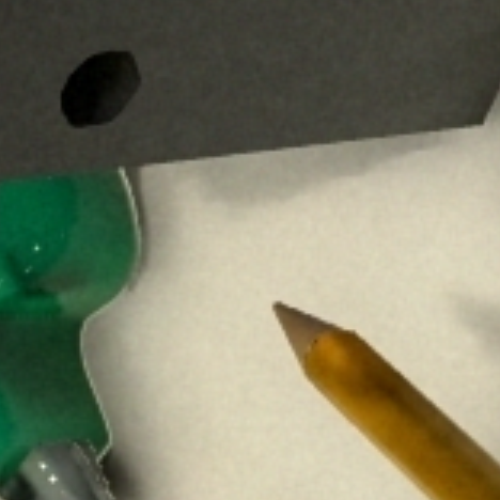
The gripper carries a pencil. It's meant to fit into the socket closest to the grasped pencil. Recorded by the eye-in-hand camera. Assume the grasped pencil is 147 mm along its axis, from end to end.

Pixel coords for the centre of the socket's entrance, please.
[101, 89]
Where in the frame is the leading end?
[275, 305]
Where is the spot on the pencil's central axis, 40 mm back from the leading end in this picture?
[458, 475]
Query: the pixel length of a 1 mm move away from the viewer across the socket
6.2
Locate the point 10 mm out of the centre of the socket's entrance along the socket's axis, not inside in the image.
[158, 143]
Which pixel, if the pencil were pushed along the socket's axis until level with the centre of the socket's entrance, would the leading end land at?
[120, 157]
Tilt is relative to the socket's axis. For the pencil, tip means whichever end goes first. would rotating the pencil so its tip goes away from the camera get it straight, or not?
no
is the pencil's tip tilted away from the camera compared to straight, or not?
yes
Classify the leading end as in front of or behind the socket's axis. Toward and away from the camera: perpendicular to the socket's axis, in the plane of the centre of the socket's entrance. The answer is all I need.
Behind
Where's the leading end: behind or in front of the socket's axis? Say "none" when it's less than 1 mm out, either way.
Behind
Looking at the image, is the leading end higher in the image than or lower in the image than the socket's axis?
Lower
